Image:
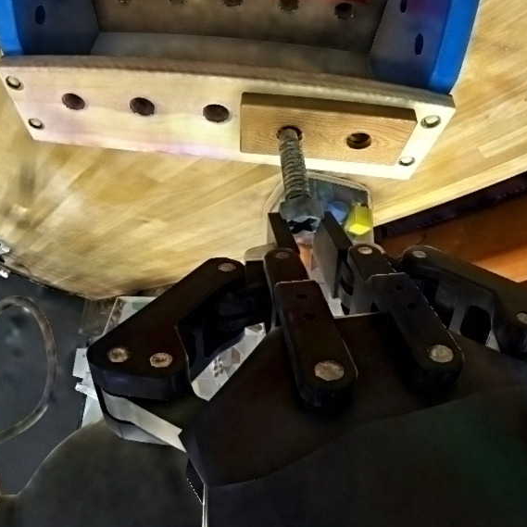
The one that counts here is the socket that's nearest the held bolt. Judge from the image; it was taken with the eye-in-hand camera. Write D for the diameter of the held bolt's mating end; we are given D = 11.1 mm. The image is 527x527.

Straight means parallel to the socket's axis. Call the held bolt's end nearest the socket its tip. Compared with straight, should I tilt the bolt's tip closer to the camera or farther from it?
Closer to the camera.
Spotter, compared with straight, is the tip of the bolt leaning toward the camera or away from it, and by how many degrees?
Away from the camera, 1.8°
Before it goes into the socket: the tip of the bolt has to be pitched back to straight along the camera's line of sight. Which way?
Toward the lens
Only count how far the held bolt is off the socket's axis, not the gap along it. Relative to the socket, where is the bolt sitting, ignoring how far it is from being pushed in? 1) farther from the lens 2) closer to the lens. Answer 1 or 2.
2
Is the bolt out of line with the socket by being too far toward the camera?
Yes
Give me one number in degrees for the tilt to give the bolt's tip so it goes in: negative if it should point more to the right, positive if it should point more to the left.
-8.3°
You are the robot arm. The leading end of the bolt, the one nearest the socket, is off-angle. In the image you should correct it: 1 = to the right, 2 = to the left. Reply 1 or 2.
1
